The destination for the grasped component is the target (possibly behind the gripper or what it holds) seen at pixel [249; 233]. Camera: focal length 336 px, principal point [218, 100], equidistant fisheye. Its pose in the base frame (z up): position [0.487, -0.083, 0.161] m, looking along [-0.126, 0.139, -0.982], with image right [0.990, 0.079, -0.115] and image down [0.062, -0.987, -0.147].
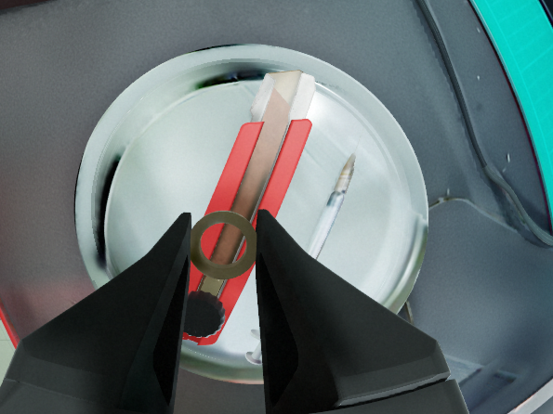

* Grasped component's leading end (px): [223, 243]
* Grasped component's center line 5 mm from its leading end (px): [223, 245]
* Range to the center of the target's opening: 13.9 cm
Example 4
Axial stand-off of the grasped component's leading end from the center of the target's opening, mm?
Can't tell exactly from nearly end-on: probably 6 to 21 mm. A look from the side would help.
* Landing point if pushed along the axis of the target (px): [227, 231]
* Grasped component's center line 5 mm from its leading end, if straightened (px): [222, 246]
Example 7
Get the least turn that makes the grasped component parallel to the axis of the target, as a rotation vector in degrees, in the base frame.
[7, -4, 0]
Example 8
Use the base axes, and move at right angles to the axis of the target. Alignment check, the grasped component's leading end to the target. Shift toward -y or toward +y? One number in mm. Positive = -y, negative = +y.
0.1
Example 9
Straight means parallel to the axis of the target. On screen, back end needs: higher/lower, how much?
Lower, 7°
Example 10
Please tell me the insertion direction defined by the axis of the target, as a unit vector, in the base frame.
[0.00, 0.00, -1.00]
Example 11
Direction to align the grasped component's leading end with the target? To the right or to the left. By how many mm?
Right, 8.6 mm
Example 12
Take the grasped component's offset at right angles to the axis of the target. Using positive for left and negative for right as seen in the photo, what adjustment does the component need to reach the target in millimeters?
-8.6 mm
